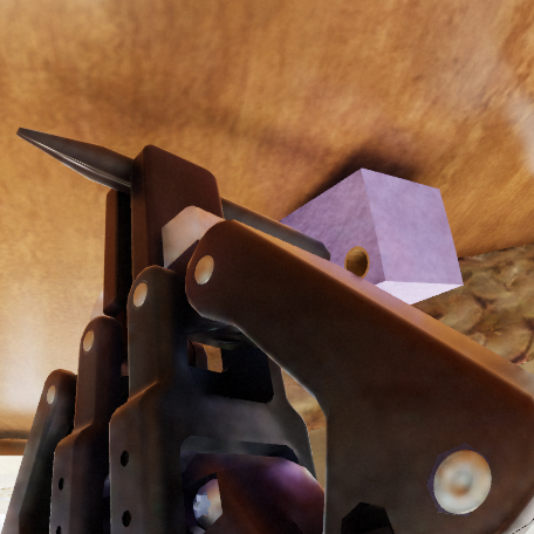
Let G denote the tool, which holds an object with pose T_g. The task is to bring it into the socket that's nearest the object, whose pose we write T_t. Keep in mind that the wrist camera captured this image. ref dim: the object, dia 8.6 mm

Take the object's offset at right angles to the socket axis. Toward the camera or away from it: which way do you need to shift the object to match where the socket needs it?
Toward
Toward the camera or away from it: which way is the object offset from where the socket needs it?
Away
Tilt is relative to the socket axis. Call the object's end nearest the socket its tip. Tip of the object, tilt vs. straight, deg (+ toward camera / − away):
-3°
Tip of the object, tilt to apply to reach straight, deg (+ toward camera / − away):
3°
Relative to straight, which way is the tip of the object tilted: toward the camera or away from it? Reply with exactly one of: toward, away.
away
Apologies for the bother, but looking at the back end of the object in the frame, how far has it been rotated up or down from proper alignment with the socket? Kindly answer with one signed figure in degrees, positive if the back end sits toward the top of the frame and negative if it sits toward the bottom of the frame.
+12°
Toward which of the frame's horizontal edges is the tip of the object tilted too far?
Toward the bottom edge
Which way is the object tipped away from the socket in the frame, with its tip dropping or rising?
dropping
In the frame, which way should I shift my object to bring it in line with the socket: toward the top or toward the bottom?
bottom
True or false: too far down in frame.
False
